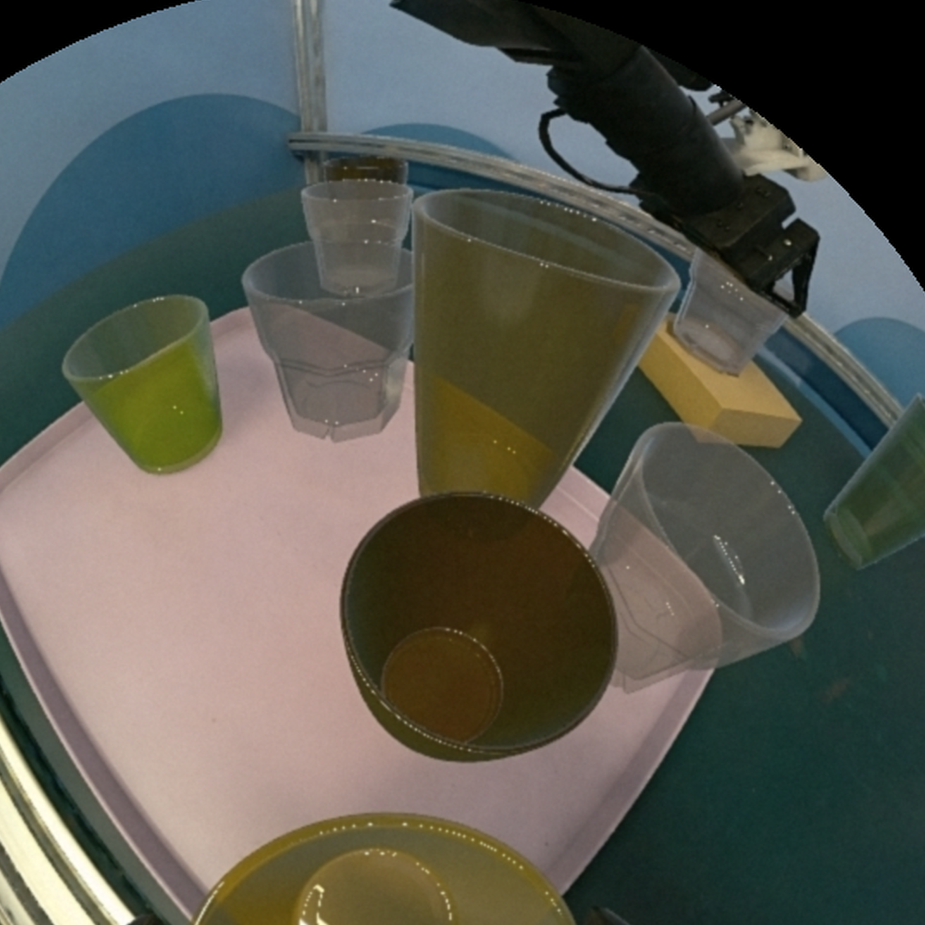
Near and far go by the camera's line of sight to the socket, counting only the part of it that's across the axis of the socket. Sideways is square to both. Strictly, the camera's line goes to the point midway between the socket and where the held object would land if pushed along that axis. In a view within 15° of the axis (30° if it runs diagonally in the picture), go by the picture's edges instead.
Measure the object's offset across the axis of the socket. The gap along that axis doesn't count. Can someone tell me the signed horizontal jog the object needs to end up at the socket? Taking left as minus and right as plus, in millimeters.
-2.5 mm
